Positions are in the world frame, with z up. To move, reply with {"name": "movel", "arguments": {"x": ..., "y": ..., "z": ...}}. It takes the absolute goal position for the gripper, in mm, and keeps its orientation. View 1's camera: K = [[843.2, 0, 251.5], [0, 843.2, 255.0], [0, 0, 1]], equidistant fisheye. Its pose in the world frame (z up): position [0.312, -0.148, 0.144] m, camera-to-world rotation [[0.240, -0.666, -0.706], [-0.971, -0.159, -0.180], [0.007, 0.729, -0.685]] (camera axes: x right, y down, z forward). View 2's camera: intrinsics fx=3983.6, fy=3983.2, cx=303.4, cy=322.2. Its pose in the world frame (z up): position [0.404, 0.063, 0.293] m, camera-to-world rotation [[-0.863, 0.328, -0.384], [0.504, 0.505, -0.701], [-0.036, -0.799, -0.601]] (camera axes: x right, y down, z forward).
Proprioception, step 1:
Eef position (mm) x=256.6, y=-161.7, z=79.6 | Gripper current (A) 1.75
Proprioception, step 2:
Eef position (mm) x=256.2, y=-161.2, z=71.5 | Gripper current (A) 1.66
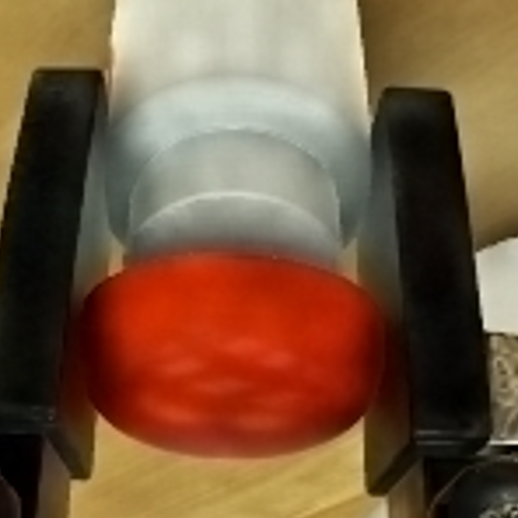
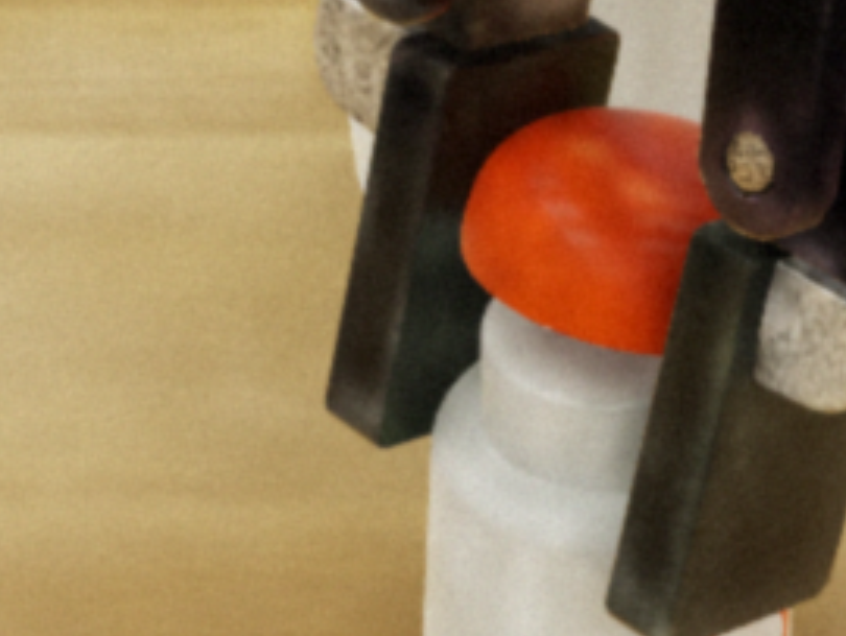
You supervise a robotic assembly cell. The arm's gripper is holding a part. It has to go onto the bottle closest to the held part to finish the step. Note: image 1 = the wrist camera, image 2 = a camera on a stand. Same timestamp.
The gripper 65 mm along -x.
{"name": "movel", "arguments": {"x": 191.2, "y": -161.2, "z": 71.5}}
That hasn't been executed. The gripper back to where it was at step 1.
{"name": "movel", "arguments": {"x": 256.6, "y": -161.7, "z": 79.6}}
